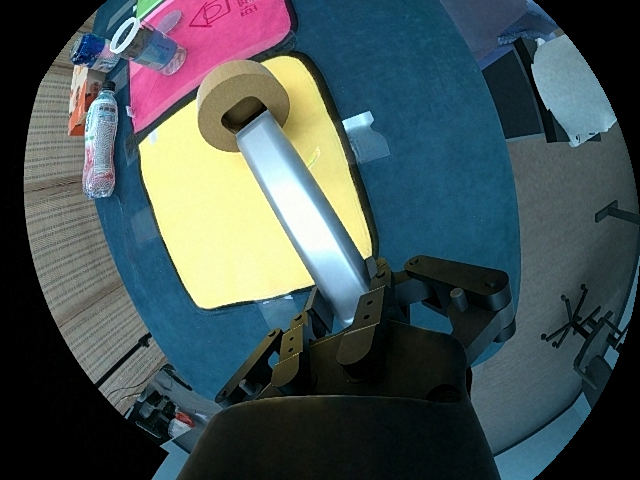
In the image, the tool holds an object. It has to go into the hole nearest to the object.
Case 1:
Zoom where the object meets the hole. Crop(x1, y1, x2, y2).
crop(150, 80, 380, 310)
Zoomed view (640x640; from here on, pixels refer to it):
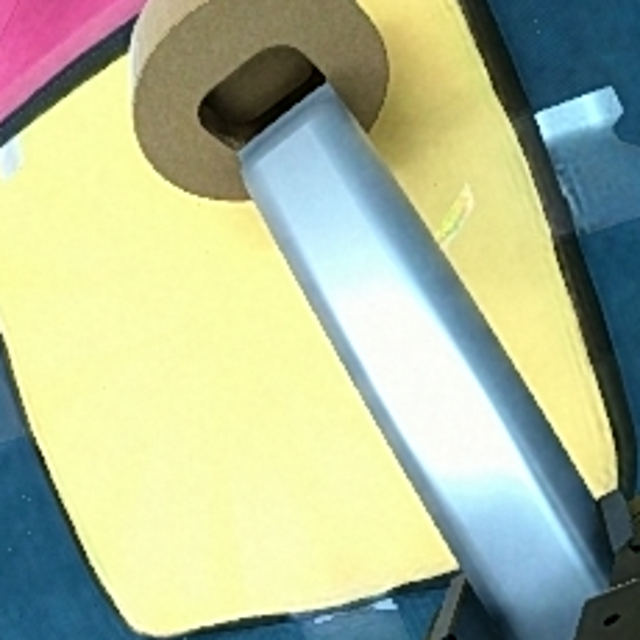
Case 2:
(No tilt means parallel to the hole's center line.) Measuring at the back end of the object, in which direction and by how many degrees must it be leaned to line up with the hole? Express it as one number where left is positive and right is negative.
+6°
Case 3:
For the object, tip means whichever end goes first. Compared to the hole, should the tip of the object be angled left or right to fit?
Right.
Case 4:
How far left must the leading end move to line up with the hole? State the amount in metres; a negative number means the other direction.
0.0030
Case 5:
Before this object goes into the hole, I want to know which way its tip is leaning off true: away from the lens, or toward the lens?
Toward the lens
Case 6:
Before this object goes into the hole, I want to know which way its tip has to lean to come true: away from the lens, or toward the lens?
Away from the lens
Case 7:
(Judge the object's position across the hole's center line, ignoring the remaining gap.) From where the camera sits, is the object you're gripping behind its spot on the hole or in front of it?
Behind
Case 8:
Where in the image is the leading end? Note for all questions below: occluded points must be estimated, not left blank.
[281, 116]
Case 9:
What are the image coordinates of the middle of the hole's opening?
[264, 101]
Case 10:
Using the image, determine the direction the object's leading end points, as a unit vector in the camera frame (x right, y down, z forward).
[-0.51, -0.86, 0.07]
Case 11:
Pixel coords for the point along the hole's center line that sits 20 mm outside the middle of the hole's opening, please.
[277, 134]
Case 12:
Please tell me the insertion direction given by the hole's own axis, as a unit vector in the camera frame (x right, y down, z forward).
[-0.41, -0.84, 0.36]
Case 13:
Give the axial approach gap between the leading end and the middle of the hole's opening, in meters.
0.0017 m
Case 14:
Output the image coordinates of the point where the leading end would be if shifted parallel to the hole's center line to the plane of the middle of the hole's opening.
[279, 113]
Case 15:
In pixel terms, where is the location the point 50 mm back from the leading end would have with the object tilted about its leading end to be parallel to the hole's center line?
[322, 212]
